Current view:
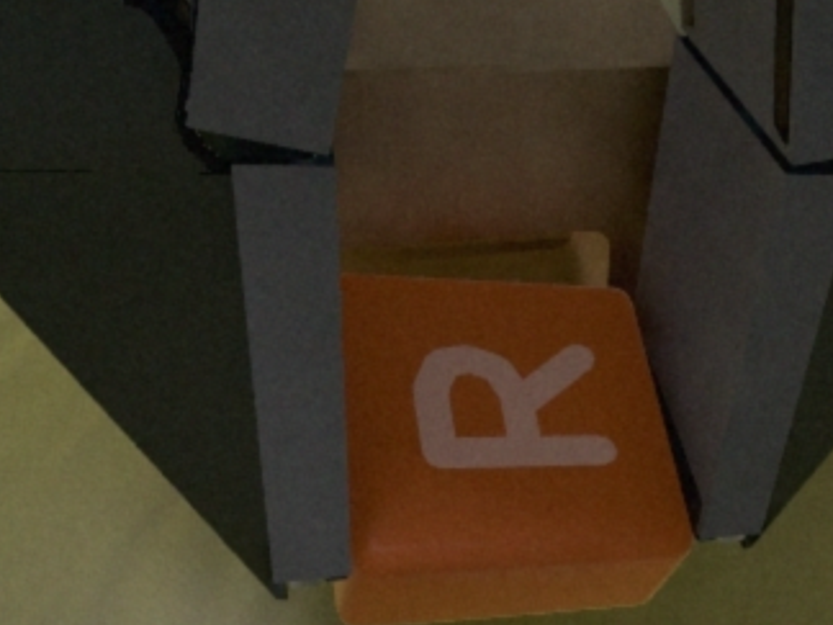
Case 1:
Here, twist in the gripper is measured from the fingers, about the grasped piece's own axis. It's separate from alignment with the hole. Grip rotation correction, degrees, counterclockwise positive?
+7°
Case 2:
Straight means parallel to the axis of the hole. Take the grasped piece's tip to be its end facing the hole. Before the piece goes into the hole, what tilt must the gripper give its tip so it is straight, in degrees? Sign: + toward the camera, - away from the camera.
-15°
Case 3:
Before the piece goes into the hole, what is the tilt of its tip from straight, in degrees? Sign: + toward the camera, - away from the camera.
+15°
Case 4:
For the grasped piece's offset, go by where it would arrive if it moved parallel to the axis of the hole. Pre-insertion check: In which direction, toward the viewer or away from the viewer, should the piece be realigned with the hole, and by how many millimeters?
Away from the viewer, 3.3 mm
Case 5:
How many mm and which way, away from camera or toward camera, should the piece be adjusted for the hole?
3.3 mm away from the camera.
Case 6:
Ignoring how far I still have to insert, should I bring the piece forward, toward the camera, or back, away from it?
I should bring it back.
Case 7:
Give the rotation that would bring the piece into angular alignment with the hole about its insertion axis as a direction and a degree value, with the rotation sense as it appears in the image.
anticlockwise 13 deg
